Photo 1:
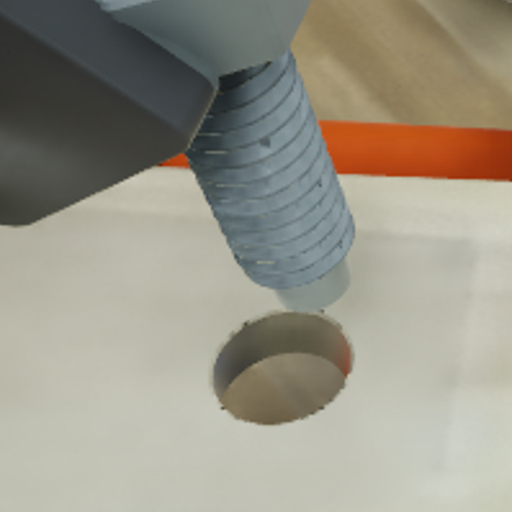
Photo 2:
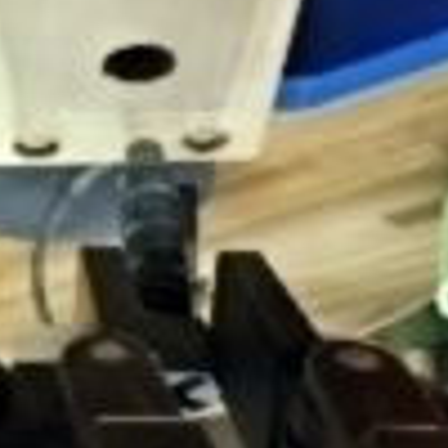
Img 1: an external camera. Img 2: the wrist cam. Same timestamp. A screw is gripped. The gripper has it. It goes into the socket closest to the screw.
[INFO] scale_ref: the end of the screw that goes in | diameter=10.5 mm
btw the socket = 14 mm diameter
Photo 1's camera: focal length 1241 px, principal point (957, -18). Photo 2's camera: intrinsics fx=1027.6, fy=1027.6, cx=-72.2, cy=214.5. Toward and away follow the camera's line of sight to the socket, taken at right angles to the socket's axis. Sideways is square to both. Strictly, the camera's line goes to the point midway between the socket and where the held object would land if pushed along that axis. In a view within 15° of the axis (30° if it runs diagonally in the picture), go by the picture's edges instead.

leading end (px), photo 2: (143, 150)
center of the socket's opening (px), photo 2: (139, 65)
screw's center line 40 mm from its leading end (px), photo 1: (203, 23)
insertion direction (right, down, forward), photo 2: [0.05, -0.92, 0.40]
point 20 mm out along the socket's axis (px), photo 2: (142, 157)
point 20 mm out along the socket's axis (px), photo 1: (277, 271)
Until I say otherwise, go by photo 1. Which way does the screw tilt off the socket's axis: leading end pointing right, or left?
right
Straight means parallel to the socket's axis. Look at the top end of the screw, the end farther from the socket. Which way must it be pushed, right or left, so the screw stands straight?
Right
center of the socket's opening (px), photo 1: (283, 365)
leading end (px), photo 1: (315, 285)
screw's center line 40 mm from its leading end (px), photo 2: (161, 333)
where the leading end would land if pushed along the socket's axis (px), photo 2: (141, 74)
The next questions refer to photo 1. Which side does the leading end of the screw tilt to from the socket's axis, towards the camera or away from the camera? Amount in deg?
towards, 5 deg
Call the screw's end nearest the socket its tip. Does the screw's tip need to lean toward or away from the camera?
It needs to lean away from the camera.
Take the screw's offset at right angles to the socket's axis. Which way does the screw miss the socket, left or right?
right
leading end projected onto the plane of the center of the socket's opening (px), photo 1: (316, 362)
